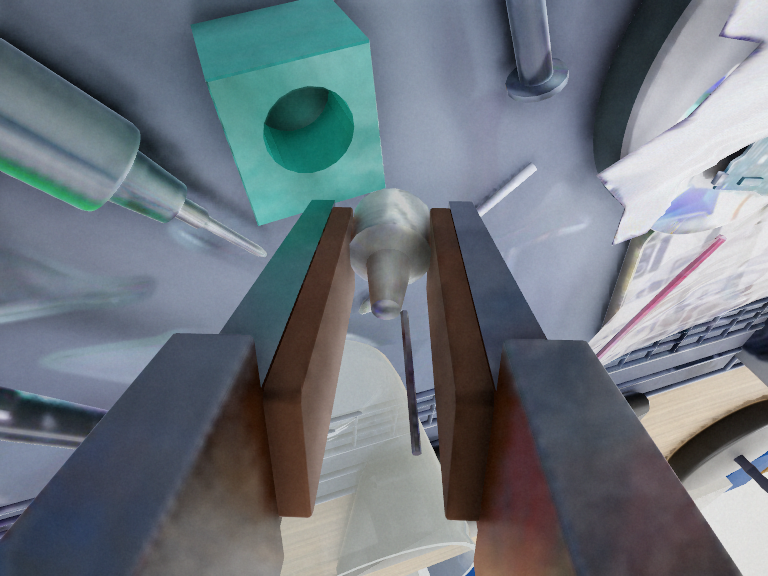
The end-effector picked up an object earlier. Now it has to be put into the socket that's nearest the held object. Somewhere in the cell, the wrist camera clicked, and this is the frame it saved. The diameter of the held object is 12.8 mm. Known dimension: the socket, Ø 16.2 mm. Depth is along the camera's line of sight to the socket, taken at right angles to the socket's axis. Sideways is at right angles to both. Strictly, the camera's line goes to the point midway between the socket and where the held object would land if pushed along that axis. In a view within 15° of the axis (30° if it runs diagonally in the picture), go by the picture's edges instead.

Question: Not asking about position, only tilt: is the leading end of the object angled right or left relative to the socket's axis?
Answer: Right
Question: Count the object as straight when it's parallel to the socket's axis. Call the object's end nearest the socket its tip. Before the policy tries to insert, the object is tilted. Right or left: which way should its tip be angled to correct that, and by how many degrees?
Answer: Left, 21 degrees
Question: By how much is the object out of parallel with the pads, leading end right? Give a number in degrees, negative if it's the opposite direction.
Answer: 1
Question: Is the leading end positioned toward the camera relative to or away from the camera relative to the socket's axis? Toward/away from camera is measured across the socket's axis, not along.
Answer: Away
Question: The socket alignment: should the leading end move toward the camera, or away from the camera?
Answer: Toward
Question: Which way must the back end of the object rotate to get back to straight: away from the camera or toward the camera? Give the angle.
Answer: Away from the camera, 10°
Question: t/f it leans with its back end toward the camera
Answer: true
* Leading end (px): (392, 221)
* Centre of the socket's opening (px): (309, 132)
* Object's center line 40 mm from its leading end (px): (376, 446)
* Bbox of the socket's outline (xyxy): [263, 86, 354, 172]
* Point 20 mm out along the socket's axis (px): (342, 194)
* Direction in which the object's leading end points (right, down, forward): [0.06, -0.71, 0.70]
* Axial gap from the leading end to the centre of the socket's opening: 19.3 mm
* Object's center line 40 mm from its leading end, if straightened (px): (517, 428)
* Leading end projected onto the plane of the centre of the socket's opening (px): (356, 162)
